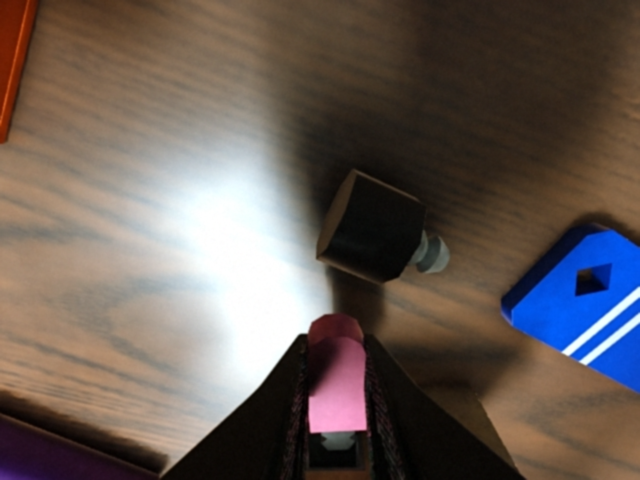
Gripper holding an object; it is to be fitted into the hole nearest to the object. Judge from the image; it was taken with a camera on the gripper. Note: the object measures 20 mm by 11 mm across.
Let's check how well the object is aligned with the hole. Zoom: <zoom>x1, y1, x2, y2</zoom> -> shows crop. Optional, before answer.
<zoom>230, 230, 480, 480</zoom>
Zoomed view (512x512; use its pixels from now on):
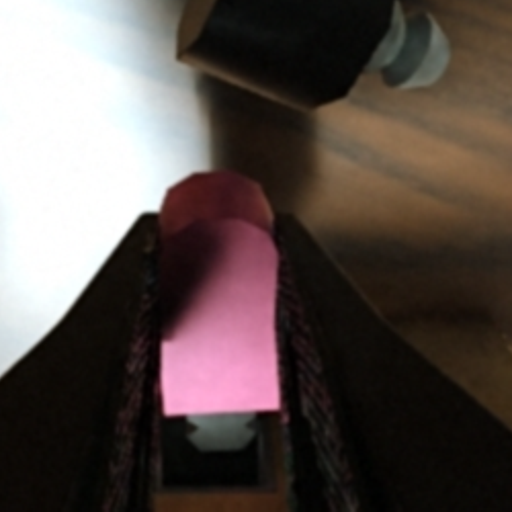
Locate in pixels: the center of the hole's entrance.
(209, 451)
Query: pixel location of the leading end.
(221, 437)
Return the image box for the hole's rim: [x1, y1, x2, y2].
[154, 419, 266, 486]
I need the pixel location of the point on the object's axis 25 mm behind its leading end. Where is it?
(219, 347)
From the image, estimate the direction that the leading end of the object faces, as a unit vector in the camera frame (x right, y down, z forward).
[0.04, 0.92, 0.40]
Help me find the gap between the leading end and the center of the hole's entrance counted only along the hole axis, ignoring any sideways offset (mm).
7.6
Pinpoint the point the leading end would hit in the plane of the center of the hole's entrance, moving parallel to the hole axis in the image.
(221, 462)
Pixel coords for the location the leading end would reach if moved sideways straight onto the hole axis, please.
(209, 426)
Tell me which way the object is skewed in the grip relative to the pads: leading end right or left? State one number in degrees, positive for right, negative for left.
1
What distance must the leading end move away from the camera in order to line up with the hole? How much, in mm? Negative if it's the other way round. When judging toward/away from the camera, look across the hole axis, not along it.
1.9
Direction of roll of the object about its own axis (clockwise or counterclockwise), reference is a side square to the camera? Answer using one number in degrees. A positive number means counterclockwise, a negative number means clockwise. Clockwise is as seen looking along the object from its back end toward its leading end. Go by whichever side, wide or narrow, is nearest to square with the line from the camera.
3
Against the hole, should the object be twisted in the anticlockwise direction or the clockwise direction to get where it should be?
clockwise
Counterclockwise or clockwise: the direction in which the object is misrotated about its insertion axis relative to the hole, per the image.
counterclockwise
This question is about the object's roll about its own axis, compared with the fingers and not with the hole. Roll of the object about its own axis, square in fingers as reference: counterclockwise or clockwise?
counterclockwise
